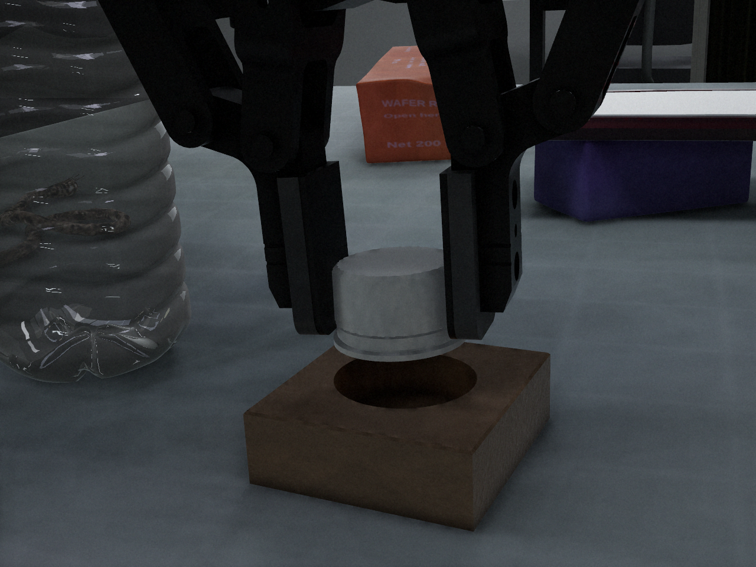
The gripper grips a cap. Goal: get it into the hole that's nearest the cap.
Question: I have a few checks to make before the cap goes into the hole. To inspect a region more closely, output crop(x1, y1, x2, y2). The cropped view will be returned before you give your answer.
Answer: crop(240, 180, 550, 490)
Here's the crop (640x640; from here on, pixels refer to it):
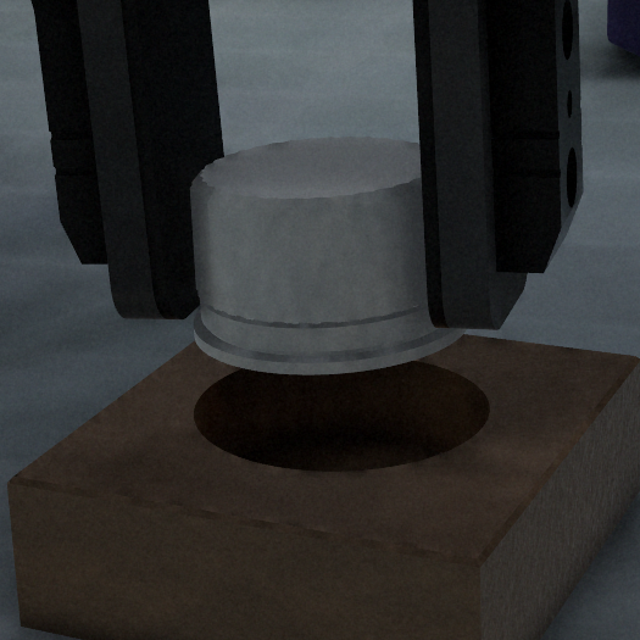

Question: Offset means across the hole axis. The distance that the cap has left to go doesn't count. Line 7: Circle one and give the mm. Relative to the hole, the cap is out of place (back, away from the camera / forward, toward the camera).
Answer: Forward, toward the camera, 1.5 mm

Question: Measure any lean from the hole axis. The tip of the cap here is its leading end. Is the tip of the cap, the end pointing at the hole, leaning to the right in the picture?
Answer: Yes

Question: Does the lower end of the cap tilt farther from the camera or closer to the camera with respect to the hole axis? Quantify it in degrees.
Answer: Closer, 1.3°
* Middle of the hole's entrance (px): (340, 407)
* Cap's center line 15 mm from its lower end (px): (321, 197)
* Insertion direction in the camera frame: [0.04, 0.95, 0.31]
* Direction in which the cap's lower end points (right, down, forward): [0.08, 0.96, 0.28]
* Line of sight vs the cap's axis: 70.2°
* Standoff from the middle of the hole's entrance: 10.9 mm
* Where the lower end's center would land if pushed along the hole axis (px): (335, 412)
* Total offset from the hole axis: 1.6 mm
